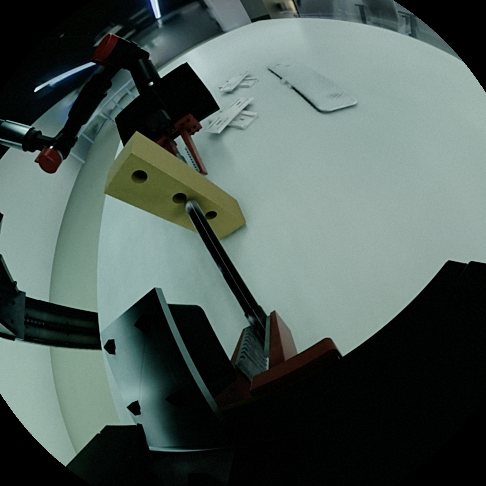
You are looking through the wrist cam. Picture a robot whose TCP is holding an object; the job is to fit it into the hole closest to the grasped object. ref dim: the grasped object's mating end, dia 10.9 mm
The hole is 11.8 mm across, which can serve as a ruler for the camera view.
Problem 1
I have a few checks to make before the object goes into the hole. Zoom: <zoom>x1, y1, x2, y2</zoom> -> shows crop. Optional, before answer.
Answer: <zoom>150, 160, 250, 260</zoom>
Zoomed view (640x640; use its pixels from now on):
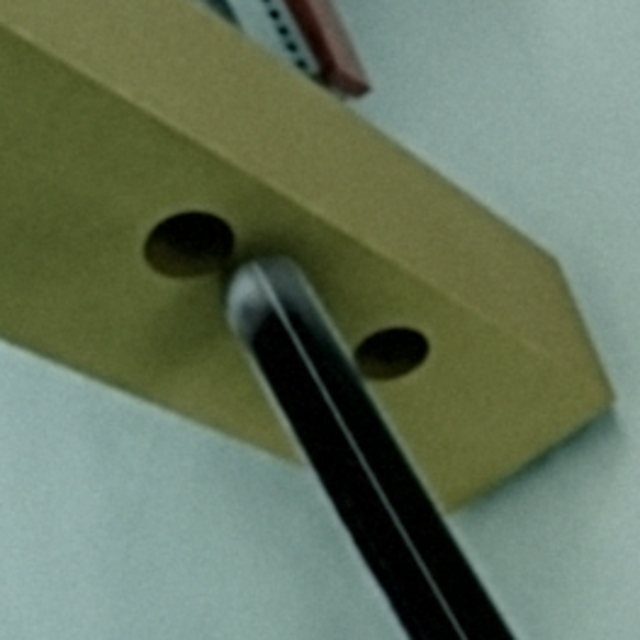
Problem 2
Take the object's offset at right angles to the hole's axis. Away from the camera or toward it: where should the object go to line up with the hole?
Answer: Toward it
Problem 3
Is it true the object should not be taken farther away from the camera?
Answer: Yes
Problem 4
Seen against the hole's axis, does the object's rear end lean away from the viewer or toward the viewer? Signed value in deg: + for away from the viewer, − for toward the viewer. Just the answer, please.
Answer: 4
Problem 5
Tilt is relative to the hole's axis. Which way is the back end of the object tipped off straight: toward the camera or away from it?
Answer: The back end is tipped away from the camera.
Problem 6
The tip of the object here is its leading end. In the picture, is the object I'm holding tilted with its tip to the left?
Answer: Yes
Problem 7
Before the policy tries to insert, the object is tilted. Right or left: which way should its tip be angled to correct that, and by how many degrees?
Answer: Right, 13 degrees
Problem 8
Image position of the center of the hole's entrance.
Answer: (189, 246)
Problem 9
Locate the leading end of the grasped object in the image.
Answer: (256, 280)
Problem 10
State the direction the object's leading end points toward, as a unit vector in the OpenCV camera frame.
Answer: [-0.51, -0.78, 0.35]
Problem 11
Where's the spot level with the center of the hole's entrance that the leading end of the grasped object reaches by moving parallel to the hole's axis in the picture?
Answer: (252, 261)
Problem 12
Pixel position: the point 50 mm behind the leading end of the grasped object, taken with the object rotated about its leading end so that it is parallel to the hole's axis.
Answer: (333, 613)
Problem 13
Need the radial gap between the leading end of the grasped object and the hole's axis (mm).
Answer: 9.2 mm
